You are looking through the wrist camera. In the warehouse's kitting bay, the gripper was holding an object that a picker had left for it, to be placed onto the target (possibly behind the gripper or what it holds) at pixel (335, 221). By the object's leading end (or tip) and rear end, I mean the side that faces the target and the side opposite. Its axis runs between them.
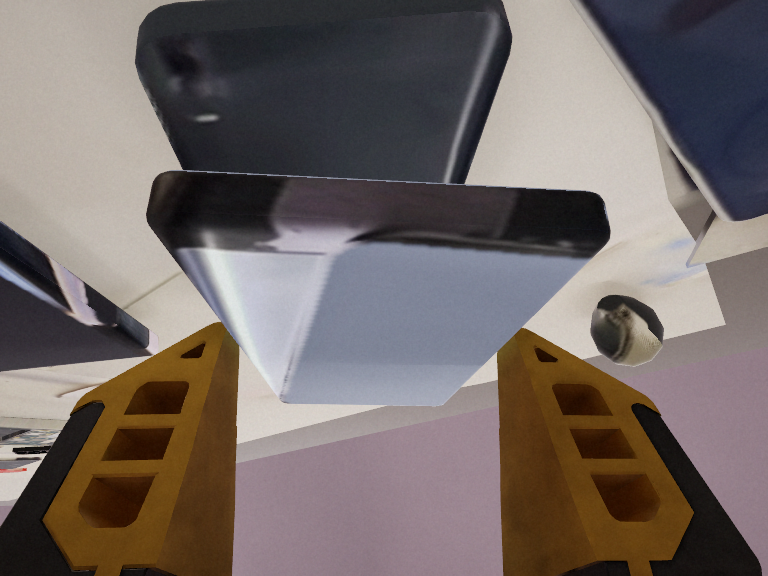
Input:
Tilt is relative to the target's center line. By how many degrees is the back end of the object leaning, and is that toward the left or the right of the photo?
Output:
6°, toward the left.

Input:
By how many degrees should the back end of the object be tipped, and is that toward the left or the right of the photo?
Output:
6°, toward the right.

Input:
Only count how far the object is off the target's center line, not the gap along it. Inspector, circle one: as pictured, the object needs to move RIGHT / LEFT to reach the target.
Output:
Left

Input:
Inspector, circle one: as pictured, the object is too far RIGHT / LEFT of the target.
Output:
Right

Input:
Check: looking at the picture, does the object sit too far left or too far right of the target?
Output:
Too far right

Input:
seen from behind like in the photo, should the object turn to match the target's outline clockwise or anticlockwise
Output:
anticlockwise
